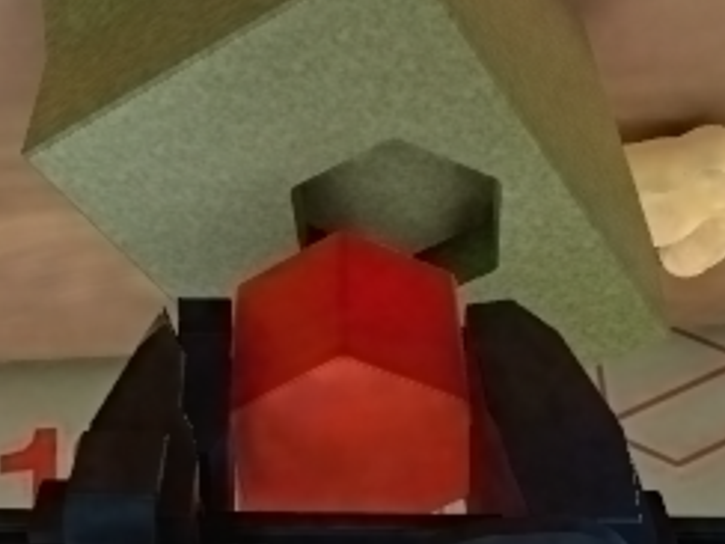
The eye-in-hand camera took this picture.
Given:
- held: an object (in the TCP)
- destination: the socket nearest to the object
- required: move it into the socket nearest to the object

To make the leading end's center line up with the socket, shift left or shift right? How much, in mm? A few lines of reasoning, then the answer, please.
Leading end at (348, 326), socket at (396, 229)
Gap along the axis ≈ 20.6 mm
Pushed straight in, it lands at (350, 230)
Its miss has a component of 46.8 px left
Scale that way ≈ 6.48 px/mm
Offset = 46.8 / 6.48 = 7.2 mm
Final answer: 7.2 mm right

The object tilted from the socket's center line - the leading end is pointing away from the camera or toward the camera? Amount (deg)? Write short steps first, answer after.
If it were straight, the object would be seen about 46° from end-on
It's seen about 40° from end-on
Its rear end leans 46 - 40 = 6° toward the camera, so its leading end points away from the camera
Final answer: 6° away

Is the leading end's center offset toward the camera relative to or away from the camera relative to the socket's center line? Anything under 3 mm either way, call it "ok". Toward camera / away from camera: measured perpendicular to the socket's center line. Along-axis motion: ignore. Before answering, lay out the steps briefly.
Leading end at (348, 326), socket at (396, 229)
Gap along the axis ≈ 20.6 mm
Pushed straight in, it lands at (350, 230)
Its miss has a component of 0.9 px away from the camera
Scale that way ≈ 4.85 px/mm
Offset = 0.9 / 4.85 = 0.2 mm
Final answer: ok

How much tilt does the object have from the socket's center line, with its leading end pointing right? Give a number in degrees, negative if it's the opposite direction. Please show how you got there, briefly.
Leading end at (348, 326)
20 mm back along its center line: (350, 422)
If it were straight, that would be at (346, 433)
The difference has a component of 3.8 px right
At about 7.45 px/mm, that's 3.8 / 7.45 = 0.5 mm
Its rear end leans asin(0.5 / 20) = 1° that way, so its leading end points left
Final answer: -1

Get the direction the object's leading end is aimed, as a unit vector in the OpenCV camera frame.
[0.00, -0.68, 0.74]
